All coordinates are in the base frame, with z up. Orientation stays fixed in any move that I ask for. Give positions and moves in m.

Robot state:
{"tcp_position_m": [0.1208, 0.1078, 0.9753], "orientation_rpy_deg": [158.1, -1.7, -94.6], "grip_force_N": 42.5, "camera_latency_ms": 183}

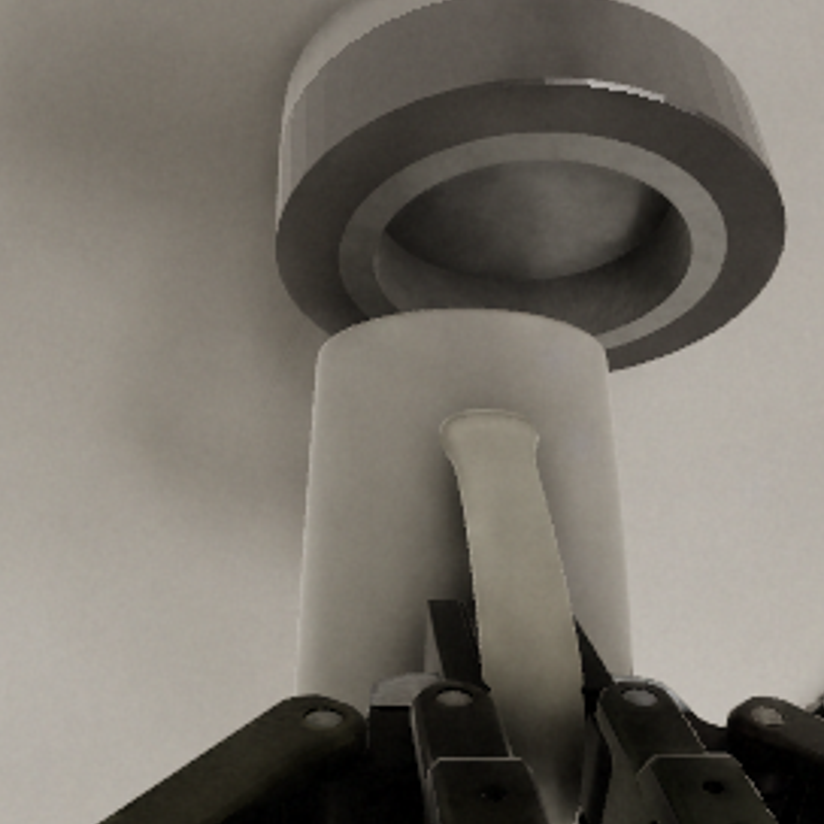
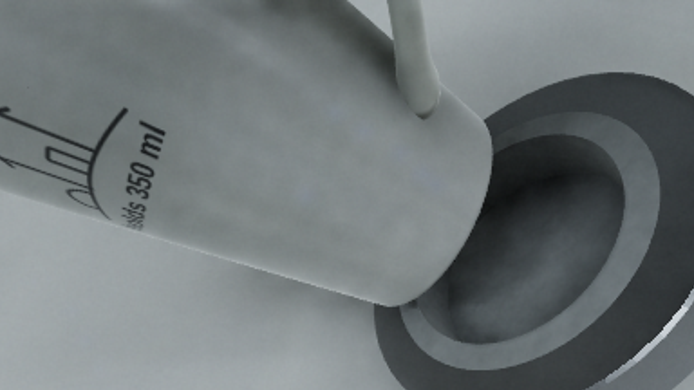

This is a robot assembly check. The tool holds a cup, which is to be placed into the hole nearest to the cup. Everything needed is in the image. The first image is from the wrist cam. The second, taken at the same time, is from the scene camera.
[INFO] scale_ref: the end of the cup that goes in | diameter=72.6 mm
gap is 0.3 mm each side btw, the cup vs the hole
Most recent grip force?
42.5 N
